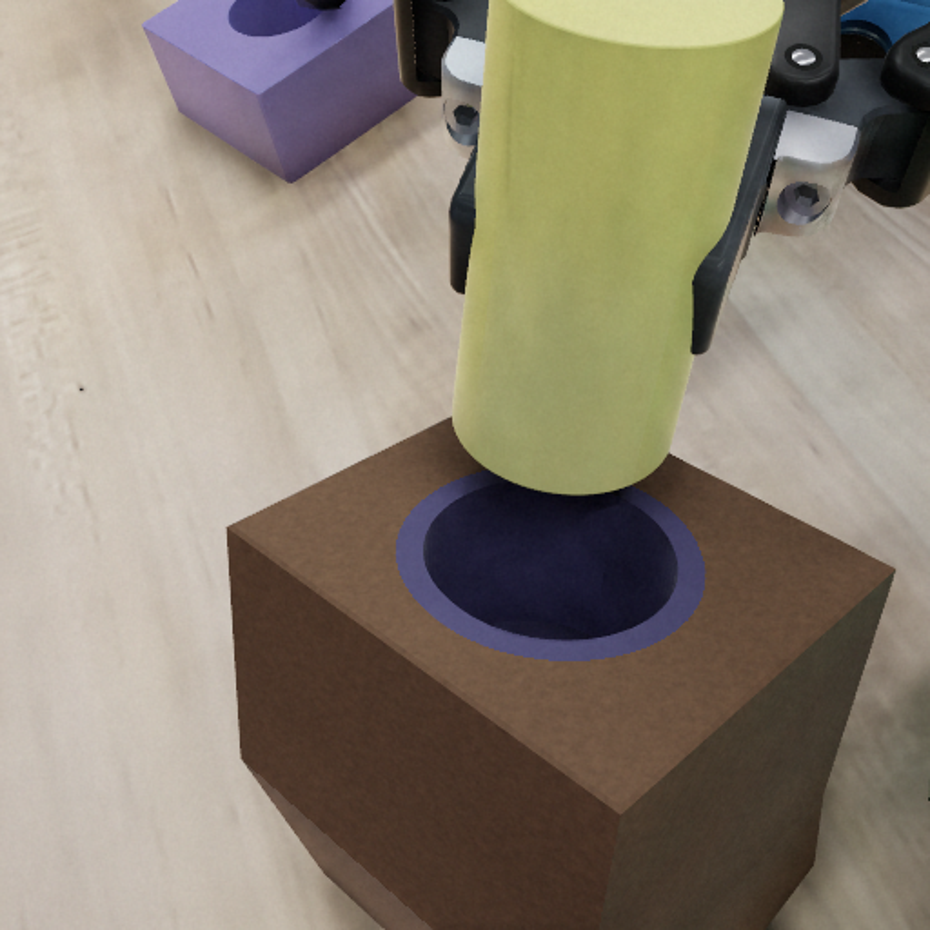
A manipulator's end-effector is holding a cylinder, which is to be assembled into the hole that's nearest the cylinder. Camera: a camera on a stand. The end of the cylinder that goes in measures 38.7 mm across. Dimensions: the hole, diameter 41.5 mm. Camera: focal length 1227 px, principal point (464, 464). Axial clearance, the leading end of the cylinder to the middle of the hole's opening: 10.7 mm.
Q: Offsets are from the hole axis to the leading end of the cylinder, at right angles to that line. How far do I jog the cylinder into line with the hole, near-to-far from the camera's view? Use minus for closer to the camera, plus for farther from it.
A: -24 mm
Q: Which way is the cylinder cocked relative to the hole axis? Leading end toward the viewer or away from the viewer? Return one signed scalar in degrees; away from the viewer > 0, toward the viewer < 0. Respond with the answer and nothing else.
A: 8
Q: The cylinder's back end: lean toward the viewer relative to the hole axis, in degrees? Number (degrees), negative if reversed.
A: 8
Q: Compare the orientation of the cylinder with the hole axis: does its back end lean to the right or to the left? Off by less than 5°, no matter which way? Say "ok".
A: ok
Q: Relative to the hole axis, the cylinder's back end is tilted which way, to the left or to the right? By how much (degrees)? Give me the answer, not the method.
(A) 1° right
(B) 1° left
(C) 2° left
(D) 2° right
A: D
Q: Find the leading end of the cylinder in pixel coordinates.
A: (562, 419)
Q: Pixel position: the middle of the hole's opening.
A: (551, 552)
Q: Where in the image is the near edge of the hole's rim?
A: (541, 638)
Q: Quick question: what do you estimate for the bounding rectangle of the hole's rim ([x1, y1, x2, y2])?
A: [424, 479, 678, 639]
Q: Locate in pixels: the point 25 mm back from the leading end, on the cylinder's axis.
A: (582, 298)
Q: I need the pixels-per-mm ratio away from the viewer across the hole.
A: 3.8
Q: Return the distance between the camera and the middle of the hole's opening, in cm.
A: 19.8 cm
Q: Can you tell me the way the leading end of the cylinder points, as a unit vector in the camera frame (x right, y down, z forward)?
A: [-0.08, 0.74, 0.67]
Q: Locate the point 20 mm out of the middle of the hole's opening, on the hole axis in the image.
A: (563, 448)
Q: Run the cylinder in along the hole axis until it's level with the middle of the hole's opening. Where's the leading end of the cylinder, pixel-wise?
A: (555, 471)
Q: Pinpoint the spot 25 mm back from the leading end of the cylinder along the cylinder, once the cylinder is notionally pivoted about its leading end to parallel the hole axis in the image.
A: (577, 286)
